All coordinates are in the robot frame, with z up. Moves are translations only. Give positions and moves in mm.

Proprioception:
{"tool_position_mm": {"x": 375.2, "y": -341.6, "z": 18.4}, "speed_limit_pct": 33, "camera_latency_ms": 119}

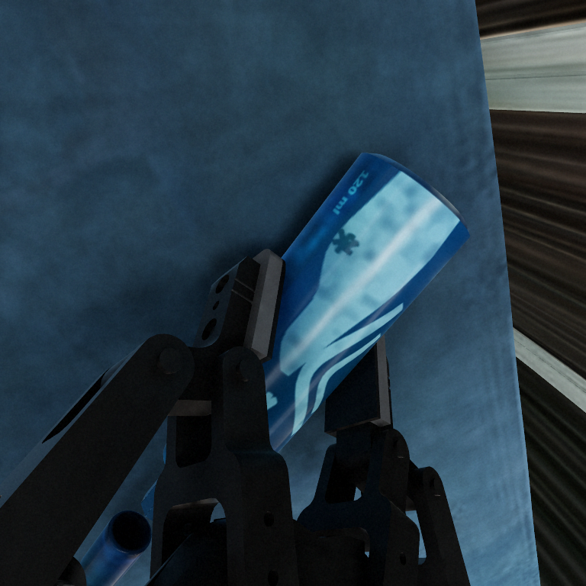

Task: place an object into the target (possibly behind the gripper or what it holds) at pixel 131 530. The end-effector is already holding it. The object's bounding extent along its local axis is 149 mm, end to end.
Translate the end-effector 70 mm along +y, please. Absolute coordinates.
{"x": 375.2, "y": -271.6, "z": 18.4}
